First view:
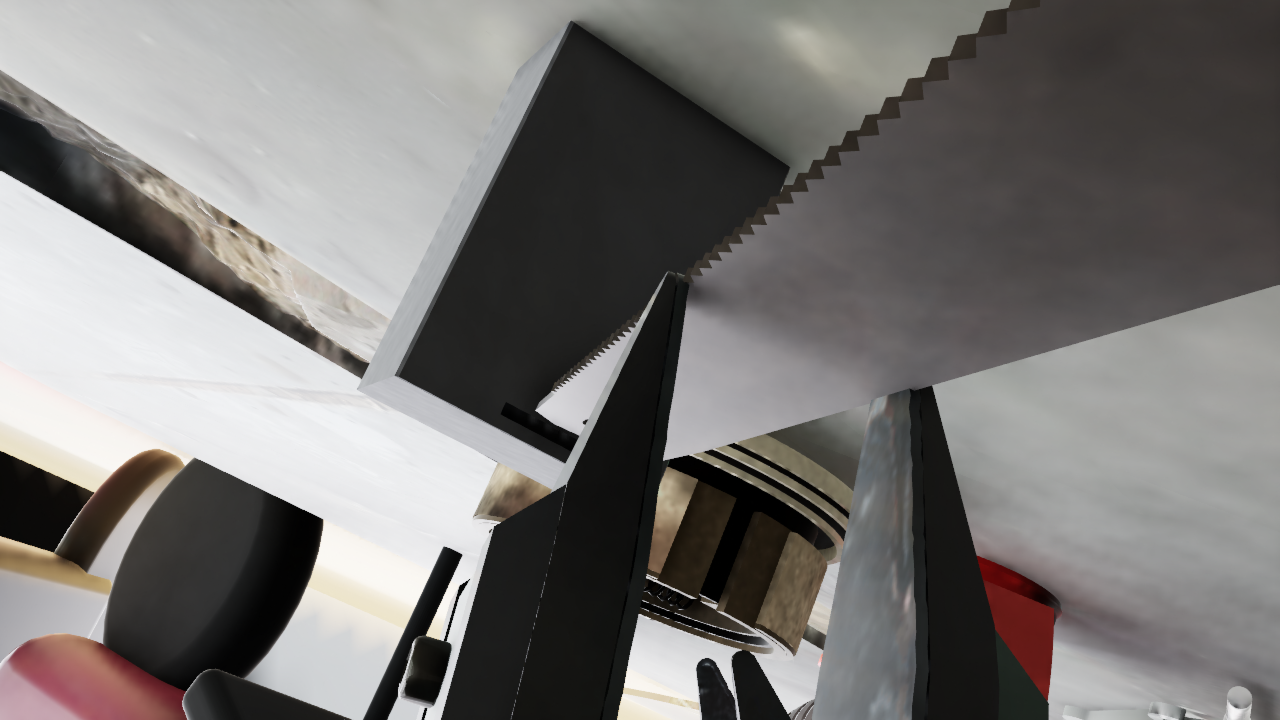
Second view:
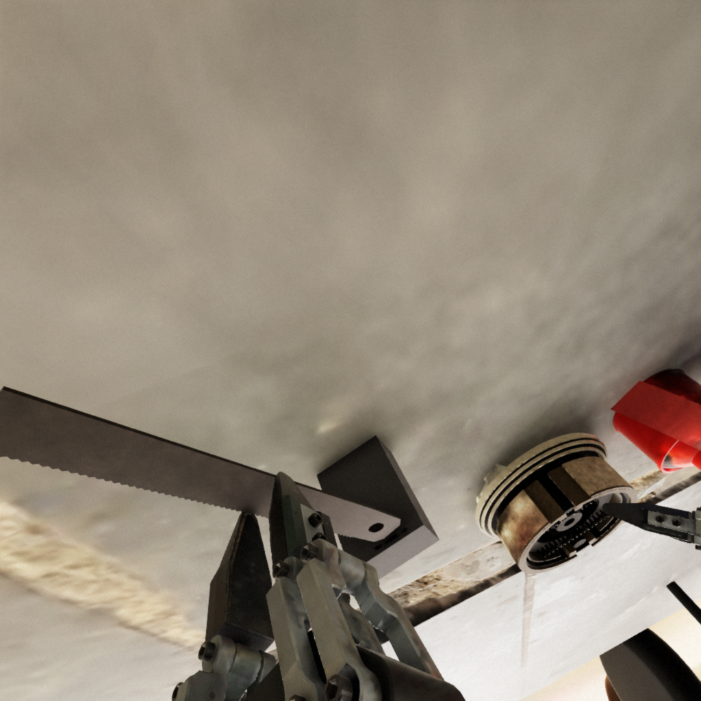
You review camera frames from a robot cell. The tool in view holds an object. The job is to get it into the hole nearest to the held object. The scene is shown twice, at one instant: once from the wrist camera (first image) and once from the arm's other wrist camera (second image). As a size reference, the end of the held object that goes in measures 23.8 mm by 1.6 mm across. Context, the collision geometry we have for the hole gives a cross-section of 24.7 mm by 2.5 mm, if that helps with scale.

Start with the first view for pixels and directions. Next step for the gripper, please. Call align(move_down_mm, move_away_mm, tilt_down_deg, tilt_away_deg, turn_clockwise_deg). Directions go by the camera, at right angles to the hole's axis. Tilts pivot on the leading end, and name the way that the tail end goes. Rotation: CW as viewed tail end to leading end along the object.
align(-0.3, -4.1, 4, 12, 1)

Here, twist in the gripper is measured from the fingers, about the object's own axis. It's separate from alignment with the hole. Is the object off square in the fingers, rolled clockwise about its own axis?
yes
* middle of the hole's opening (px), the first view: (559, 437)
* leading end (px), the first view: (589, 435)
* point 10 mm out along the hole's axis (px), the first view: (580, 435)
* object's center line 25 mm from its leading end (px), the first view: (617, 421)
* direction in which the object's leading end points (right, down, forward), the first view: [-0.23, 0.15, 0.96]
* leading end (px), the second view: (391, 530)
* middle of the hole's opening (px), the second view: (390, 539)
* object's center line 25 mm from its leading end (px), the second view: (368, 524)
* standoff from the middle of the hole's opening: 4.7 mm
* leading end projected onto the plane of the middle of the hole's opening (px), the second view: (394, 533)
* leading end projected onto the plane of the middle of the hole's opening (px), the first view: (579, 436)

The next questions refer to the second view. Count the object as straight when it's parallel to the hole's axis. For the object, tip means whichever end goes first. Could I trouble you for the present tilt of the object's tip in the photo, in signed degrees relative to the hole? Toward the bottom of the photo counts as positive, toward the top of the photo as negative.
-8°

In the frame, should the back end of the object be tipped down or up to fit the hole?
up

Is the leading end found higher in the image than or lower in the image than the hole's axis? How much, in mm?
higher, 3.2 mm

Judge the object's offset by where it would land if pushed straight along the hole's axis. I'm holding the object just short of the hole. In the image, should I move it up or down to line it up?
down
